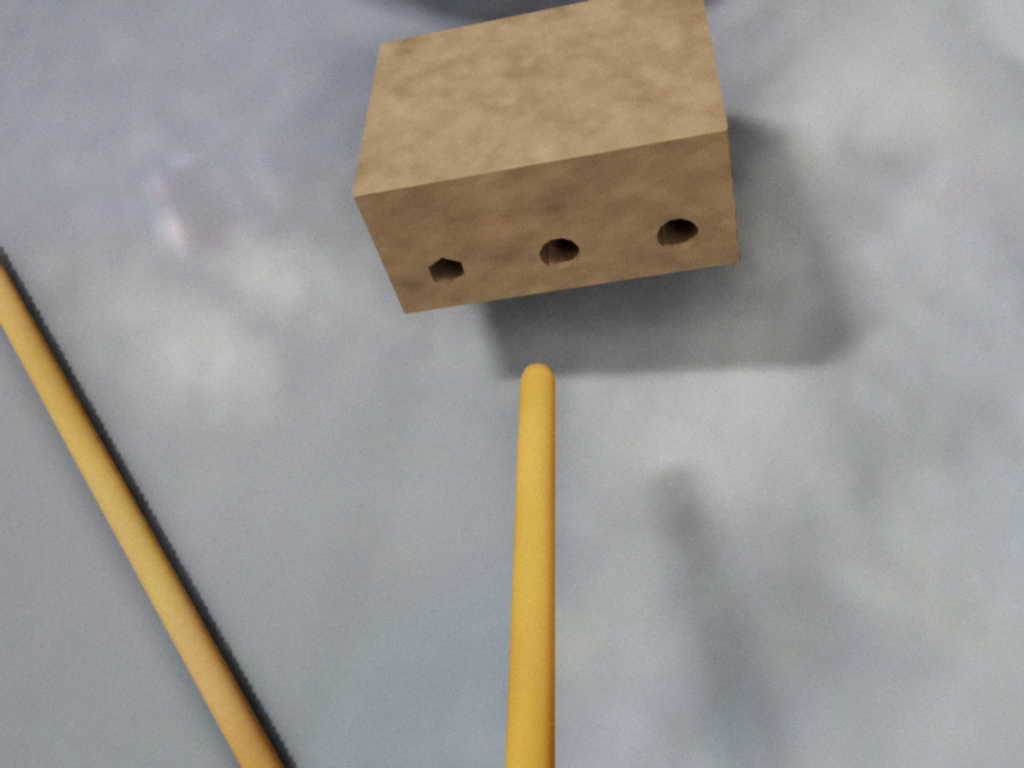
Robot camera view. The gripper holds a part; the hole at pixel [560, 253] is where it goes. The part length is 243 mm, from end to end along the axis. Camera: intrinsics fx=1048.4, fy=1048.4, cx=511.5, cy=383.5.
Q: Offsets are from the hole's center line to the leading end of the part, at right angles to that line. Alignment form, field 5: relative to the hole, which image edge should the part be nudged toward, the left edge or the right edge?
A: Right edge
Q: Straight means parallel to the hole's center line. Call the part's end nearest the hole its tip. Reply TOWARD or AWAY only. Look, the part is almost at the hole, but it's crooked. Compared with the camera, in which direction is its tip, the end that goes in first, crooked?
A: TOWARD
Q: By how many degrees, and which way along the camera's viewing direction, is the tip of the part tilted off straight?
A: 2° toward the camera
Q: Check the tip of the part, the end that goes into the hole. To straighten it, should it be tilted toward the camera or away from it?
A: Away from it
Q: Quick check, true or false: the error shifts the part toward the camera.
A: False
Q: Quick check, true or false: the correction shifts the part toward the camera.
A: True
